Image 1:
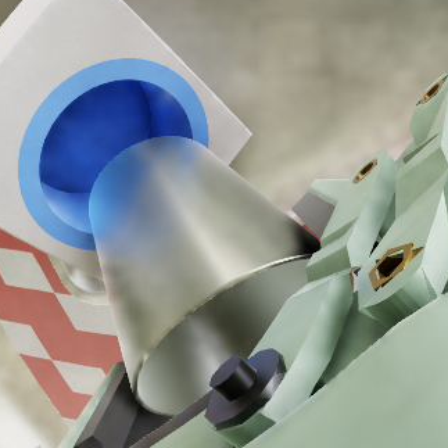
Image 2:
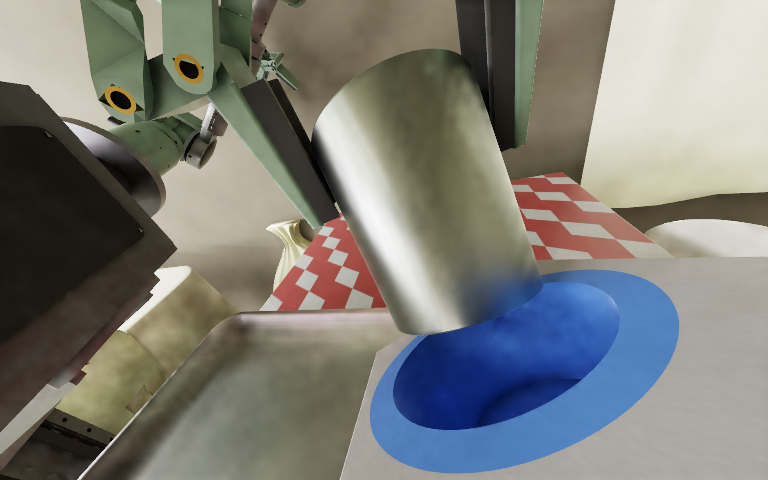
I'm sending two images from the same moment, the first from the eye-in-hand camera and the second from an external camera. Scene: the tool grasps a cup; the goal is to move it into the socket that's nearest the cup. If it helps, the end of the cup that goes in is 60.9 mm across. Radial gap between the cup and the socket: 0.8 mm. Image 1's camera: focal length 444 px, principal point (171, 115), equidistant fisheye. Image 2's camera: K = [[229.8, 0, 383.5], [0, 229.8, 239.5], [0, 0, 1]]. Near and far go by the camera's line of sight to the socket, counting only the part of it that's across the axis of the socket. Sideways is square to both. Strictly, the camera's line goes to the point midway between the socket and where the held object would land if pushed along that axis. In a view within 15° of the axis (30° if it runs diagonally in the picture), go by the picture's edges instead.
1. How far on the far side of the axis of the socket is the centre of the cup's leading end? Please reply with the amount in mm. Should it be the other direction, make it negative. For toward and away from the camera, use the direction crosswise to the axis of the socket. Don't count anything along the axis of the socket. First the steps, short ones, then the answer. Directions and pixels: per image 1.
Image 1: leading end at (157, 197), socket at (121, 161)
Image 2: leading end at (463, 302), socket at (483, 336)
Let g be the gap along the axis, d the offset away from image 1's camera, and s the offset downward in image 1
s ≈ 0.5 mm
In image 1 it looks 19.5 mm out along the axis: 0.55 g + 0.84 d = 19.5
In image 2 it looks 13.4 mm out along the axis: 0.92 g + 0.39 d = 13.4
Solving: g = 6.5 mm, d = 18.9 mm
Answer: 18.9
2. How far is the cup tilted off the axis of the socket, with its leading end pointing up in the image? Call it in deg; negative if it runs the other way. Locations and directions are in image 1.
10
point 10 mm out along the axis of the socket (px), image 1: (132, 172)
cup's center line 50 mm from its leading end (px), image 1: (213, 288)
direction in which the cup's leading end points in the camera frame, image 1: [-0.37, -0.41, 0.83]
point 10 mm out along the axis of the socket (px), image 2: (465, 306)
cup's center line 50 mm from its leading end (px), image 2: (414, 183)
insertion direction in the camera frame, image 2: [0.51, 0.85, -0.12]
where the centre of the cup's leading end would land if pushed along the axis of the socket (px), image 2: (472, 317)
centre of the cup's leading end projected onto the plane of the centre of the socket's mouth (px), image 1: (149, 190)
